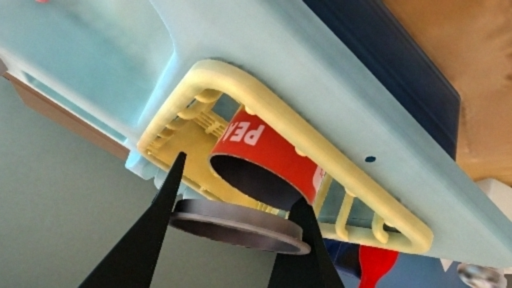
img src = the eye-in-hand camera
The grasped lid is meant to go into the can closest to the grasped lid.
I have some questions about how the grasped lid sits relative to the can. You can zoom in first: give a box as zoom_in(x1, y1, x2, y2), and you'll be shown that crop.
zoom_in(170, 58, 400, 288)
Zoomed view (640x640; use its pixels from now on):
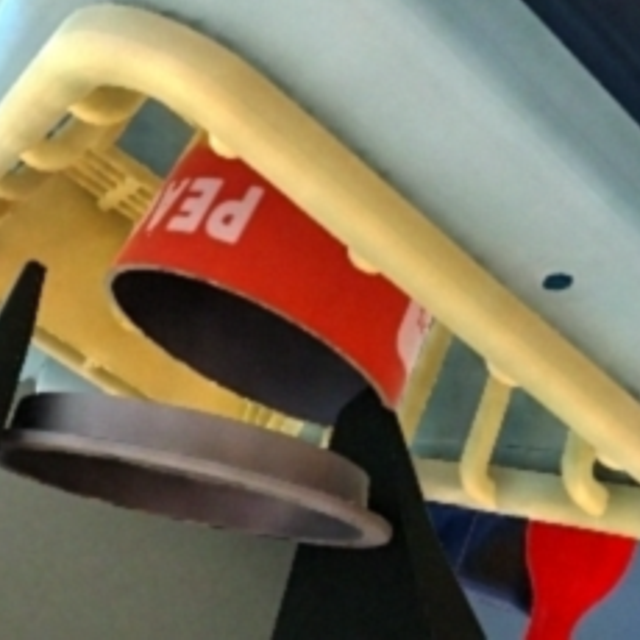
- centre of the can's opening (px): (243,353)
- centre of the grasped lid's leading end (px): (192,447)
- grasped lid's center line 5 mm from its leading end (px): (185,478)
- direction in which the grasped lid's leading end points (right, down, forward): [0.20, -0.88, 0.42]
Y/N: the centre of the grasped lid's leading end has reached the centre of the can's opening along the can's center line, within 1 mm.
no
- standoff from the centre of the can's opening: 23.6 mm
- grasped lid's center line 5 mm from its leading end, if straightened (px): (177,476)
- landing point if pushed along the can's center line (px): (255,326)
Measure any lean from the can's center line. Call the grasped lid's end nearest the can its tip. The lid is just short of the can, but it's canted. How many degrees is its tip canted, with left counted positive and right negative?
+15°
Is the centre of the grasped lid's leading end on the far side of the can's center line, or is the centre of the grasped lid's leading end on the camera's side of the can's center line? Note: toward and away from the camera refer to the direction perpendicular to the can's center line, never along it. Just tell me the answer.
camera's side
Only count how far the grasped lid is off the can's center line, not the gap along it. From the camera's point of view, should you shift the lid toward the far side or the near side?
The far side
